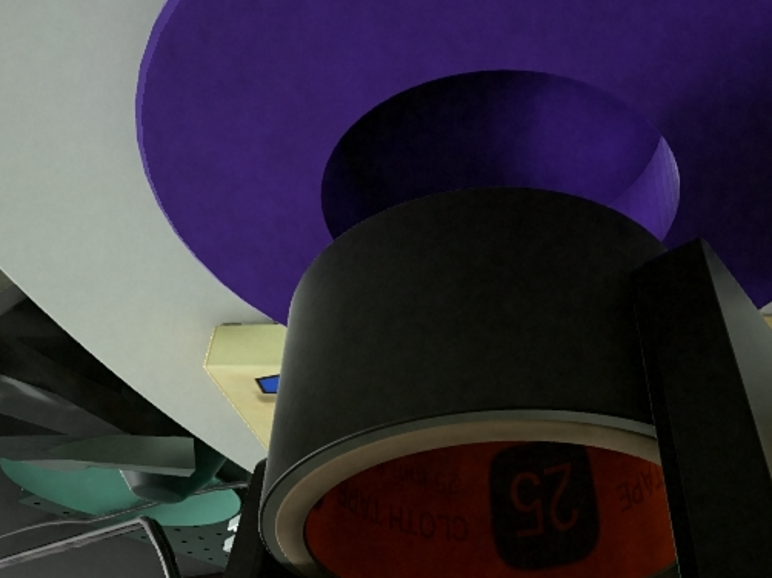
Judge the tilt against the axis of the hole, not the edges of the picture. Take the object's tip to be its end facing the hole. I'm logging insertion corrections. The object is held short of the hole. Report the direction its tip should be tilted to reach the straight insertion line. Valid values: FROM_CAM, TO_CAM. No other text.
TO_CAM
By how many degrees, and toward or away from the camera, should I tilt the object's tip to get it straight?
7 degrees, toward the camera.
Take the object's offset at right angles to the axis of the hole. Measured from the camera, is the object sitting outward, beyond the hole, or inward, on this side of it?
Inward
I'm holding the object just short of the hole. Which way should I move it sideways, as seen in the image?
Right.
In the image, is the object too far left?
Yes
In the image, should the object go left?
No
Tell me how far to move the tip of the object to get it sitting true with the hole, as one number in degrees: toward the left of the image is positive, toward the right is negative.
-4°
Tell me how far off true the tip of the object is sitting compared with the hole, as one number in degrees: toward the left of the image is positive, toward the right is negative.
4°
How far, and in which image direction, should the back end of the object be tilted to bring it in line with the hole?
4° to the left
